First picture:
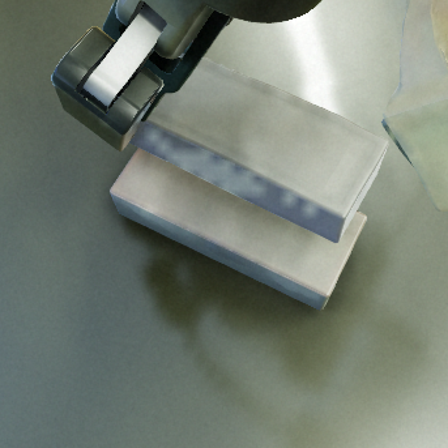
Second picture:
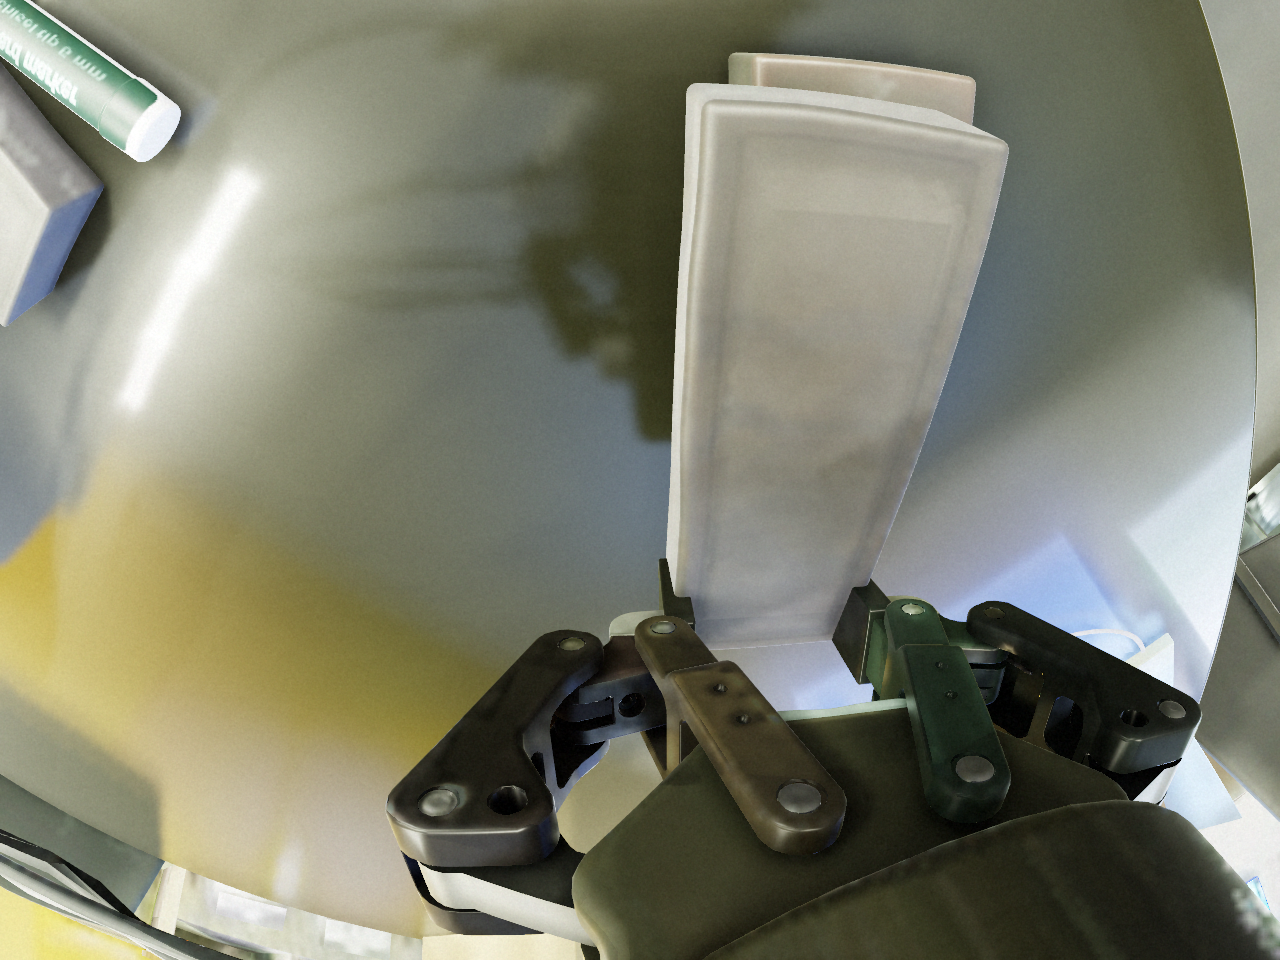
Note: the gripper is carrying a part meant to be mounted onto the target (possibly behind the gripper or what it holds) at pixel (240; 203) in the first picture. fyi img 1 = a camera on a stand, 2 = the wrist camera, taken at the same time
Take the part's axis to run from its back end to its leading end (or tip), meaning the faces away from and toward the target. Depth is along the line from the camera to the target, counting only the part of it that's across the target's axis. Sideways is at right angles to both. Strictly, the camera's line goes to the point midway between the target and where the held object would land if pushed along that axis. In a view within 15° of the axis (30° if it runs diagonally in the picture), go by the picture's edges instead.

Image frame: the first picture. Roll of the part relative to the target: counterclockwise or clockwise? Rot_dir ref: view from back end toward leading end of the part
clockwise
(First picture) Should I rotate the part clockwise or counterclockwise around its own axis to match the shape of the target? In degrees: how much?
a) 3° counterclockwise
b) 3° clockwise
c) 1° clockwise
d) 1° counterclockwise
a
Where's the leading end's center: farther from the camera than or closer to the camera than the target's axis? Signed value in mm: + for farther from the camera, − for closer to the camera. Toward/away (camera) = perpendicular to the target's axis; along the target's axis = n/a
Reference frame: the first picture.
22
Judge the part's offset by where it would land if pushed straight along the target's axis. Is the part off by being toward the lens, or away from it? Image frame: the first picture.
Away from the lens, 22 mm.
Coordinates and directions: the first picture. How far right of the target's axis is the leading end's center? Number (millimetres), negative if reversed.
1
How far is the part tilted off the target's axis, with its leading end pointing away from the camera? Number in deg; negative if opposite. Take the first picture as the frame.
-4
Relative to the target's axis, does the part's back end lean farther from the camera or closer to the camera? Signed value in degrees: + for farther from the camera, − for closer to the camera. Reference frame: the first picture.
4
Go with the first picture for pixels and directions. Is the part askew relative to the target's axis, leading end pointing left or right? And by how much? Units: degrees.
2° right
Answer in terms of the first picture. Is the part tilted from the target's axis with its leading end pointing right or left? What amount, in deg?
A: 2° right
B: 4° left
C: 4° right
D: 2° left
A
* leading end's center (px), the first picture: (242, 152)
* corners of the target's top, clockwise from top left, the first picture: (158, 115), (369, 214), (329, 298), (107, 191)
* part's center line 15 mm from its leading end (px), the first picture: (242, 133)
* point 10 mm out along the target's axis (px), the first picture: (240, 193)
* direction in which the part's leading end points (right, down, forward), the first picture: [-0.05, 0.37, 0.93]
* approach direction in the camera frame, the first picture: [-0.09, 0.31, 0.95]
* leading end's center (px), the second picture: (780, 390)
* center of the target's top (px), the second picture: (852, 327)
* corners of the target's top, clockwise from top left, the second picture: (752, 53), (979, 77), (898, 510), (736, 528)
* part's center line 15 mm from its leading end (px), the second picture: (795, 432)
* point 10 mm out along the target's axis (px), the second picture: (868, 347)
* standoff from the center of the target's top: 11 mm
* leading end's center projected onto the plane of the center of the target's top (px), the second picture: (767, 365)
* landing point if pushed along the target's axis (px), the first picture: (242, 164)
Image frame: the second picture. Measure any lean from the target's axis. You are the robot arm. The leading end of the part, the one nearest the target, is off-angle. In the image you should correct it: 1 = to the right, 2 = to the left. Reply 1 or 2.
2
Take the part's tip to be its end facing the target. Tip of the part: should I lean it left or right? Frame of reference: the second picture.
Left.
